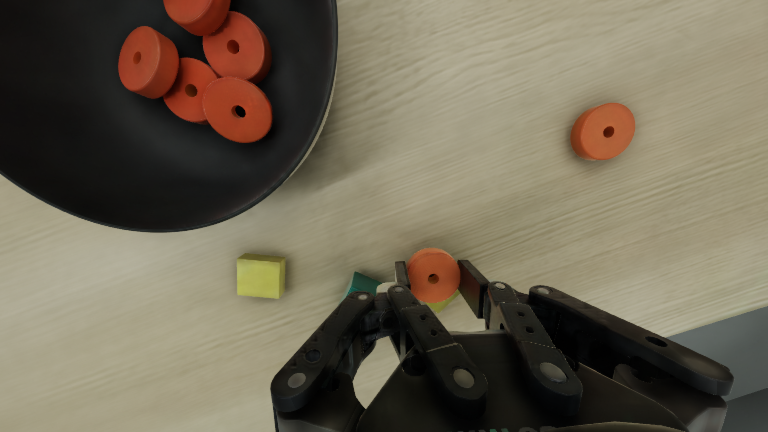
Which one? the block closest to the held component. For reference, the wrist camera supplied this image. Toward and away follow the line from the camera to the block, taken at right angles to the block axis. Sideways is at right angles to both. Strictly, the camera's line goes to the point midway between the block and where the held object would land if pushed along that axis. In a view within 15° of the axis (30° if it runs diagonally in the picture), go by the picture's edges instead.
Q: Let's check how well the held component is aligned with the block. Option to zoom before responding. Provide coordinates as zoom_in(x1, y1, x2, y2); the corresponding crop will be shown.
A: zoom_in(360, 190, 530, 360)
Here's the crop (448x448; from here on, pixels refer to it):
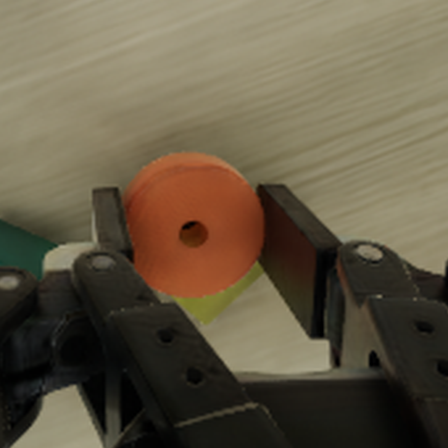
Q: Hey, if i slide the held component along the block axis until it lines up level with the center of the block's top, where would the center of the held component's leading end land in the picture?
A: [182, 210]
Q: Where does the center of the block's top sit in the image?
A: [208, 259]
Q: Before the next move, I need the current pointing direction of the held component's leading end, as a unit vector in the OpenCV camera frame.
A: [-0.02, -0.19, 0.98]
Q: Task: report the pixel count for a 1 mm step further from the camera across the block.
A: 3.2
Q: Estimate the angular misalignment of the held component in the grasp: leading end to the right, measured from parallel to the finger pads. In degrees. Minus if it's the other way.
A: 0
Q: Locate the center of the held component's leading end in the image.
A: [185, 216]
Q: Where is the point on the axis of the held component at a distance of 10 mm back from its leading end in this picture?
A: [194, 233]
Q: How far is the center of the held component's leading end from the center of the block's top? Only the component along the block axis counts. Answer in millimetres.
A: 3.6 mm
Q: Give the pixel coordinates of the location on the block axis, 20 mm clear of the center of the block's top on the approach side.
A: [228, 301]
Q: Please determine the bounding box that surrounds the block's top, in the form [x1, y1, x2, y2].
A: [129, 185, 287, 329]
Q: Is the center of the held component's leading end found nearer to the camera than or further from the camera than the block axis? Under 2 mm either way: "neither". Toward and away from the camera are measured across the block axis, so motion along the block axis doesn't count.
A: Nearer
